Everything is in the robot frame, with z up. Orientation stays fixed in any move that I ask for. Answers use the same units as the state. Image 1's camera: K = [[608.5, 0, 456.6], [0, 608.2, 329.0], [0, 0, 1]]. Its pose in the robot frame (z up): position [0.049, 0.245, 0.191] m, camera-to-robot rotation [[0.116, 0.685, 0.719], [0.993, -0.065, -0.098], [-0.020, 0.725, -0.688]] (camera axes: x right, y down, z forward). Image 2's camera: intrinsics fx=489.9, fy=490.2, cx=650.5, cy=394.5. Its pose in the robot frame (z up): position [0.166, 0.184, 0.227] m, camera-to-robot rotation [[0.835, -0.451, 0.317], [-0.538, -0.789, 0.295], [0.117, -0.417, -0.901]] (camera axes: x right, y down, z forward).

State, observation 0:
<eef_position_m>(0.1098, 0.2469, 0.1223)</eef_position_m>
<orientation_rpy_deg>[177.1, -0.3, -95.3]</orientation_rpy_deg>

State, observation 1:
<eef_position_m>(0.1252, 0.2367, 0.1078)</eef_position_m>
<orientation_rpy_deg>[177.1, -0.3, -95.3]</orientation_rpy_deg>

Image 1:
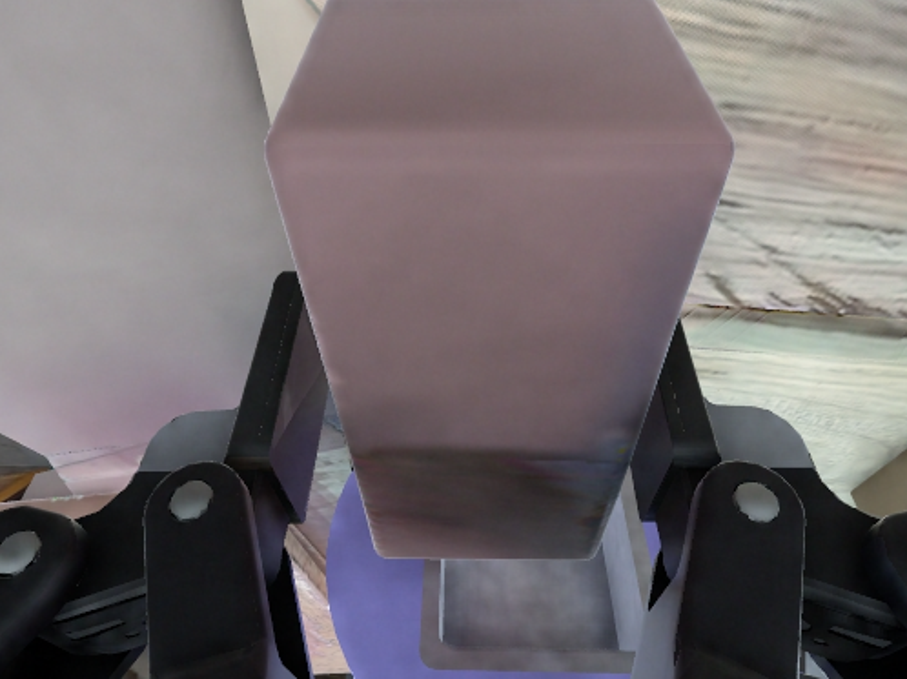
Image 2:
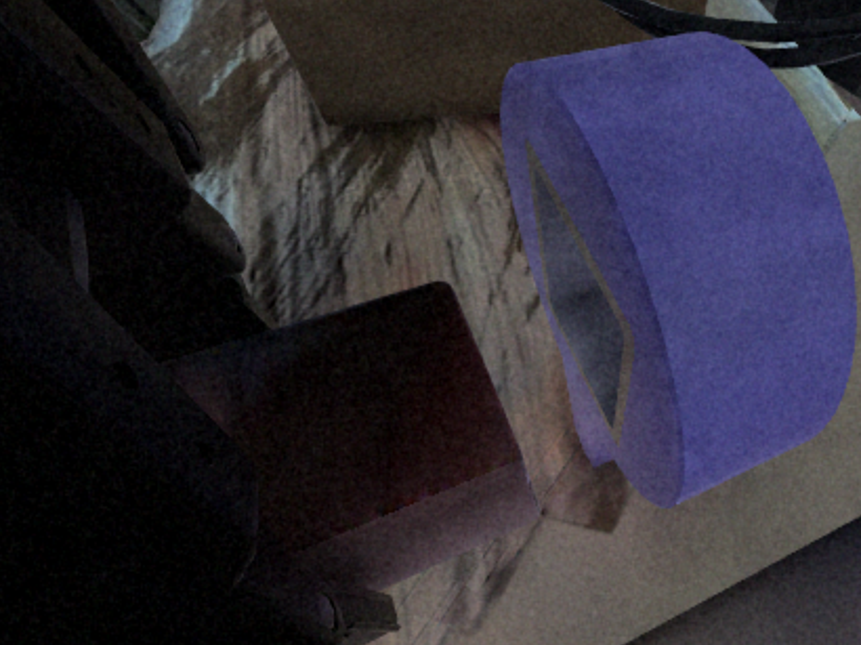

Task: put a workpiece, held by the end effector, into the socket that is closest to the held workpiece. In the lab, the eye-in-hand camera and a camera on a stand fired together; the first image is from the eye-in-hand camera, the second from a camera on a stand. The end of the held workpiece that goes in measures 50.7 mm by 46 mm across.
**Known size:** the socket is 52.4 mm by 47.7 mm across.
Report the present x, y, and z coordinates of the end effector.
(0.1252, 0.2367, 0.1078)
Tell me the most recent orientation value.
[177.1, -0.3, -95.3]
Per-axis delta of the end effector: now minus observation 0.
(0.0154, -0.0102, -0.0145)
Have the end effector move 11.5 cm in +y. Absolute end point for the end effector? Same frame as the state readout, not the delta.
(0.1252, 0.3517, 0.1078)
